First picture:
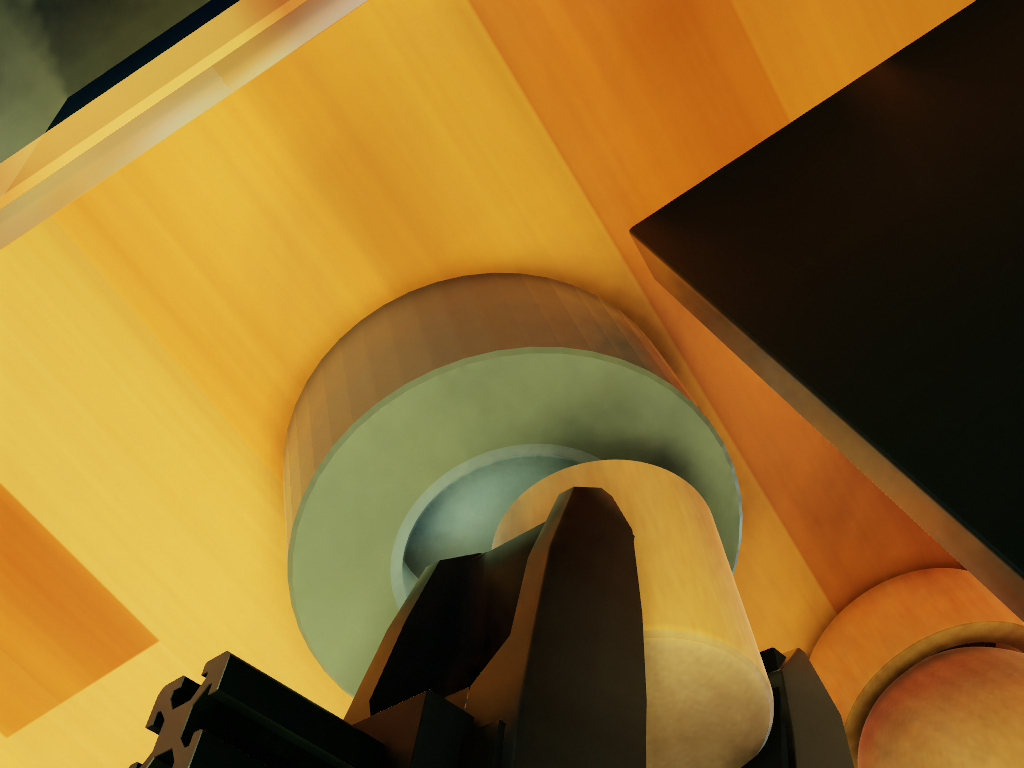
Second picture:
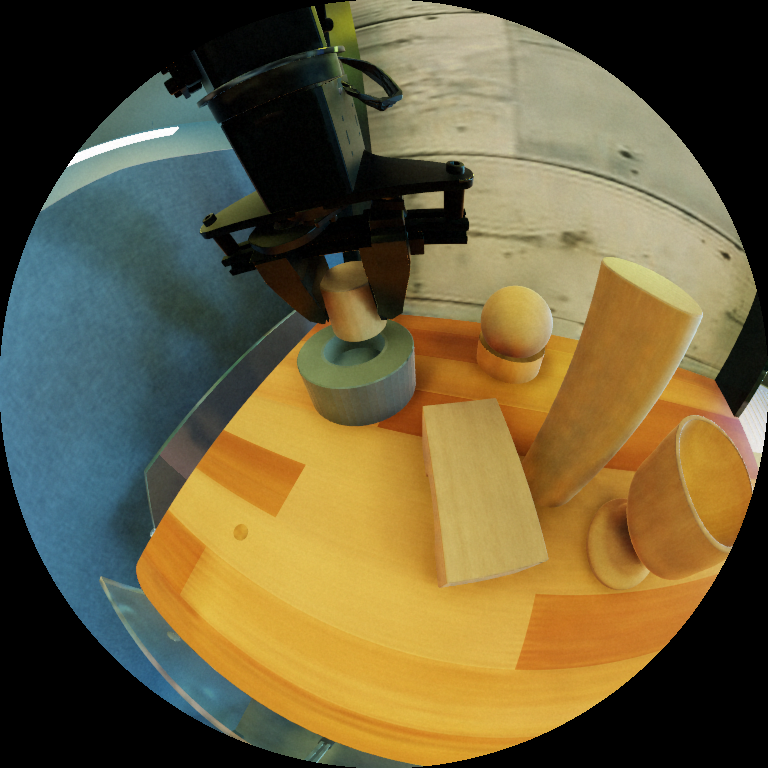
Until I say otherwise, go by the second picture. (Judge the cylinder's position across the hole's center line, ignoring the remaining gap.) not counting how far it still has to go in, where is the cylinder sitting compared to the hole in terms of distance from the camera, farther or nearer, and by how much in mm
farther, 8.8 mm
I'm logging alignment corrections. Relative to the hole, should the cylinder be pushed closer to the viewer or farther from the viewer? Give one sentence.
It should be pushed closer to the viewer.
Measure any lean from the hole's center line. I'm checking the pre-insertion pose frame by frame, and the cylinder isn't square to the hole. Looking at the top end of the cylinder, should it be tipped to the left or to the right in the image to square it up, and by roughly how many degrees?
To the right, about 3°
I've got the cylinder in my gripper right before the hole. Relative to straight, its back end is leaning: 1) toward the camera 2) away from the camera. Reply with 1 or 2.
1
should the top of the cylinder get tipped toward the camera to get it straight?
no
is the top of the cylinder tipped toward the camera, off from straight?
yes
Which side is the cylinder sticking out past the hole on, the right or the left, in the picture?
right
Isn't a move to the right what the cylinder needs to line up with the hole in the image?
No
